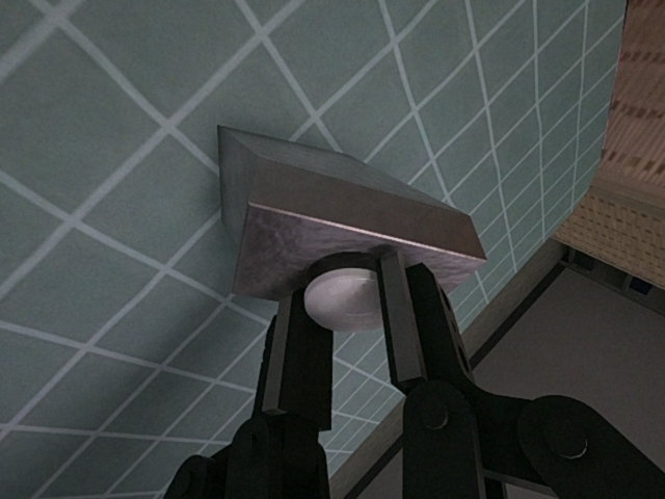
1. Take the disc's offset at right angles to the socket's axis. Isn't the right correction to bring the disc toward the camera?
No
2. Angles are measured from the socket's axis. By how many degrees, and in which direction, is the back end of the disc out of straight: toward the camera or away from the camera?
5.5°, toward the camera
